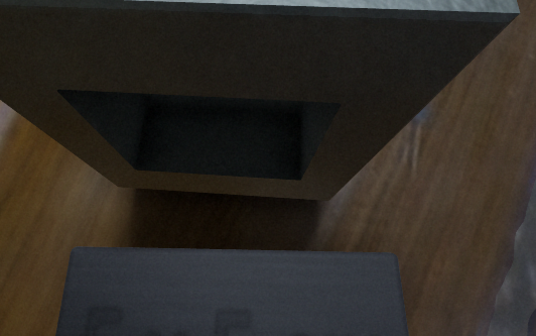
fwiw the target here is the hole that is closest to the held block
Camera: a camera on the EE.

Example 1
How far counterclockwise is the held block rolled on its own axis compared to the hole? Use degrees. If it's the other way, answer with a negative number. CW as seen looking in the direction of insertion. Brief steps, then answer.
Across its leading end, its midline runs from (120, 256) to (351, 260)
Matched to the hole, that would run from (120, 256) to (352, 260)
So it's rolled about 1° clockwise
So: -1
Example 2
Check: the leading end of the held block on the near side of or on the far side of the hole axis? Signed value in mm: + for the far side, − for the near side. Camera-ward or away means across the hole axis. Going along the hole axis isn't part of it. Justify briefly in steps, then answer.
Leading end at (234, 258), hole at (208, 146)
Gap along the axis ≈ 28.7 mm
Pushed straight in, it lands at (242, 142)
Its miss has a component of 6.9 px to the near side
Scale that way ≈ 1.3 px/mm
Offset = 6.9 / 1.3 = 5.3 mm
So: -5.3
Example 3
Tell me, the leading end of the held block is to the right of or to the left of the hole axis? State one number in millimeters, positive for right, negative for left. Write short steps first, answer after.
Leading end at (234, 258), hole at (208, 146)
Gap along the axis ≈ 28.7 mm
Pushed straight in, it lands at (242, 142)
Its miss has a component of 33.4 px right
Scale that way ≈ 3.74 px/mm
Offset = 33.4 / 3.74 = 8.9 mm
So: 8.9
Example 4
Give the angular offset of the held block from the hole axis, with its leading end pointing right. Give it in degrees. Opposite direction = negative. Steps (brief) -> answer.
Leading end at (234, 258)
10 mm back along its center line: (234, 306)
If it were straight, that would be at (231, 306)
The difference has a component of 2.4 px right
At about 4.53 px/mm, that's 2.4 / 4.53 = 0.5 mm
Its rear end leans asin(0.5 / 10) = 3° that way, so its leading end points left
So: -3
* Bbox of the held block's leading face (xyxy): [69, 245, 398, 265]
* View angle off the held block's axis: 87 degrees
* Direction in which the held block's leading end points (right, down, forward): [0.02, -0.93, 0.38]
